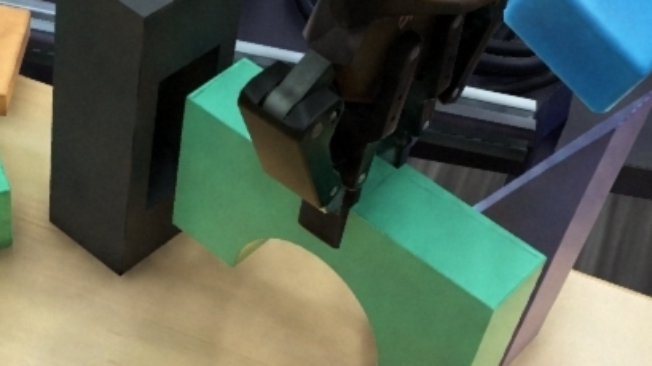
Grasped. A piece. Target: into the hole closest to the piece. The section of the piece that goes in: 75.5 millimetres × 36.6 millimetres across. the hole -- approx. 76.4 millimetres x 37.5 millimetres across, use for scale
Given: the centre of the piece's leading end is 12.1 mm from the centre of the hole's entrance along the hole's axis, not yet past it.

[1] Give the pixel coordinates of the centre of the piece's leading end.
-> (206, 142)
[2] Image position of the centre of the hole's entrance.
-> (181, 130)
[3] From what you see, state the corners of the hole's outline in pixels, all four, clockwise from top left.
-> (159, 81), (220, 43), (201, 173), (144, 212)
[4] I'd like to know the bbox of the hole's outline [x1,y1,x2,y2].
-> [144, 43, 220, 212]
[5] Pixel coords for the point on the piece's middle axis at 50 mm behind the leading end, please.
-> (295, 204)
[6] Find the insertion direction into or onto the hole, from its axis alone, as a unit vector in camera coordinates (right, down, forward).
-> [-0.75, -0.55, 0.37]
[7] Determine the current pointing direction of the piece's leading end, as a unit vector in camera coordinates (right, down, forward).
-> [-0.74, -0.55, 0.38]
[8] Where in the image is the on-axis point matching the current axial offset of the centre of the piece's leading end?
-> (202, 145)
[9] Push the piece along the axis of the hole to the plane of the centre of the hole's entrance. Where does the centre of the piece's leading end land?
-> (185, 127)
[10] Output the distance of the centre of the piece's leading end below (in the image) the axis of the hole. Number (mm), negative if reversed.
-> -2.1
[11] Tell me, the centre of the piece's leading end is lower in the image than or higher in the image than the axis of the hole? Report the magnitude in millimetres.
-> Higher, 2.1 mm
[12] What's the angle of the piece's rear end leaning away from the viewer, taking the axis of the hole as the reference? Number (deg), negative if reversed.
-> 0
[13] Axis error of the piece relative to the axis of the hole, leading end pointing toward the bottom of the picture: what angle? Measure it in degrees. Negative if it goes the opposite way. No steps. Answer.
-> 0
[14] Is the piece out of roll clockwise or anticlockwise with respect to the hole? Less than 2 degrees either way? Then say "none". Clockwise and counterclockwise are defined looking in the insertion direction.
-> none
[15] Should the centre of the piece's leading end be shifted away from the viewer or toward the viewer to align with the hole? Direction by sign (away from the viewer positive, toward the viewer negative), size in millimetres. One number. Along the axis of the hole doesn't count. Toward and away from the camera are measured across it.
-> -1.5
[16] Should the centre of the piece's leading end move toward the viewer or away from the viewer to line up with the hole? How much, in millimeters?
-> Toward, 1.5 mm
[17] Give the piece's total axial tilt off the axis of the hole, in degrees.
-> 0 degrees
